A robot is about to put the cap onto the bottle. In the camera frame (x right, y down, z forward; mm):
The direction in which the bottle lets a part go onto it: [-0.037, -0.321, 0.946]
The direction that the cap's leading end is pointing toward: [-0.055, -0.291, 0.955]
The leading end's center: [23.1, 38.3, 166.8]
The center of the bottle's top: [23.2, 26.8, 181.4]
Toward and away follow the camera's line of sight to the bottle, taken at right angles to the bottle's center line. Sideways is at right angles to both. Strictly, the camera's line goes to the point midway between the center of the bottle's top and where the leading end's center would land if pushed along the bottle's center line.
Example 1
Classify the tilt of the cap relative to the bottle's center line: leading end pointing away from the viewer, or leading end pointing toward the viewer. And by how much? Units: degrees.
away, 1°
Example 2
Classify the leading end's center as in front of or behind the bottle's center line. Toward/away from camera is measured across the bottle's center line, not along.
behind
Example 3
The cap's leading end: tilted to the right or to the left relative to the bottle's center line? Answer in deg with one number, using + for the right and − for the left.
-2
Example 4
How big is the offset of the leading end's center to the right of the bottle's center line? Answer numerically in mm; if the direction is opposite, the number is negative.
-2.6
